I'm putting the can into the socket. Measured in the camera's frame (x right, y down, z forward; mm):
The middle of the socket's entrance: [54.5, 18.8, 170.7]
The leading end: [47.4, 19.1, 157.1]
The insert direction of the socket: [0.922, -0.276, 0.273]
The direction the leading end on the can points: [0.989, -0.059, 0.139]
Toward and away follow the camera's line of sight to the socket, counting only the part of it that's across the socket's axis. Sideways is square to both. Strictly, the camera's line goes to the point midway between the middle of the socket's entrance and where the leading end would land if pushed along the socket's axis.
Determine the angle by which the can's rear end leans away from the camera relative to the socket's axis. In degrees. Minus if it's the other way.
4.6

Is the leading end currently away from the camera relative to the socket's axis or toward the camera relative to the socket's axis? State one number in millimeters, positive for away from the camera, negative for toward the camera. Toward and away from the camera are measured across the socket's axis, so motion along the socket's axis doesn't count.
-11.3

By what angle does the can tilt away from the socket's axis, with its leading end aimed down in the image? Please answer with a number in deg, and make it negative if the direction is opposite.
14.5
